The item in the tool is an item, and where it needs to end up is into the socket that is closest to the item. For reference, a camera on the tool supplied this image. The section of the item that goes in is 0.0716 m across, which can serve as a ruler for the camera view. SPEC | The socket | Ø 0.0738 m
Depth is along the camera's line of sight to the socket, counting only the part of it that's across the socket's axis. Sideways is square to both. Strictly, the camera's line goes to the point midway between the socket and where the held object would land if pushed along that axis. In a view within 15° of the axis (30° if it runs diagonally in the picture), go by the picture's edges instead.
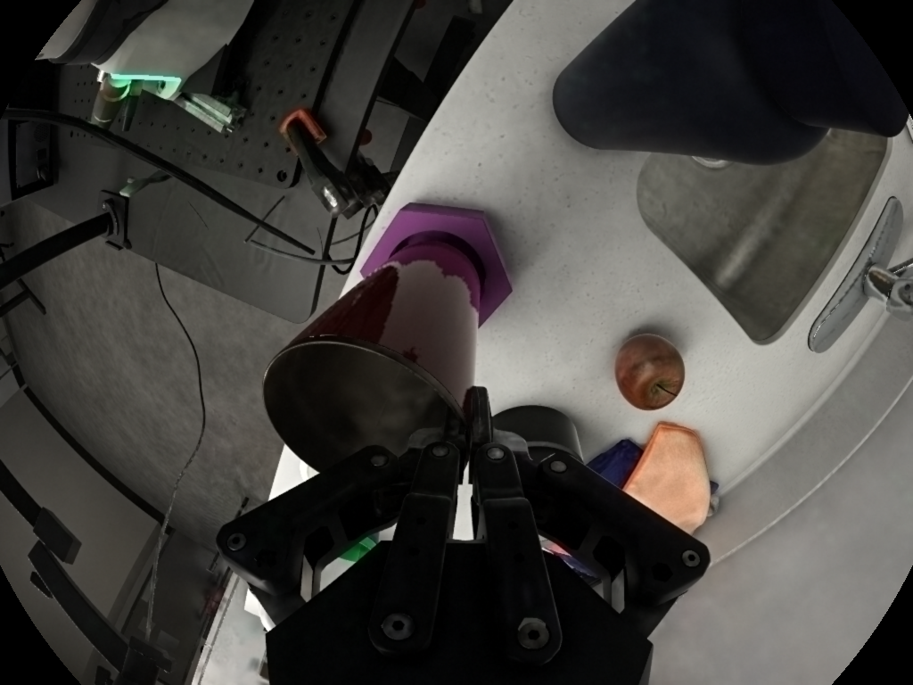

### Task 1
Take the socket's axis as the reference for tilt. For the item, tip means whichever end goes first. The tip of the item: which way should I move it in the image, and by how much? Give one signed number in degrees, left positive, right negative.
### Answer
2.9°

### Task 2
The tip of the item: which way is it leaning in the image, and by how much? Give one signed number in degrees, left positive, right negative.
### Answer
-2.9°

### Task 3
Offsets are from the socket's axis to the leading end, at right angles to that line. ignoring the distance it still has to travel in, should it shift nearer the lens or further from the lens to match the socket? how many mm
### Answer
nearer the lens, 3 mm

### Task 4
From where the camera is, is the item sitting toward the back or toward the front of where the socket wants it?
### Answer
back

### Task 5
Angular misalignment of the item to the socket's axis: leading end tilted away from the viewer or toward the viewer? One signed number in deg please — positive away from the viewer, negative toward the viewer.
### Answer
-3.2
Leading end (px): (431,286)
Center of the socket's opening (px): (434,280)
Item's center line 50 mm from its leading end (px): (414,320)
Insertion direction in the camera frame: [0.08, -0.51, 0.85]
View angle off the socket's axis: 22.4 deg
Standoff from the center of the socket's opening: 4 mm
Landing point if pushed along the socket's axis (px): (432,284)
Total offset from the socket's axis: 3 mm
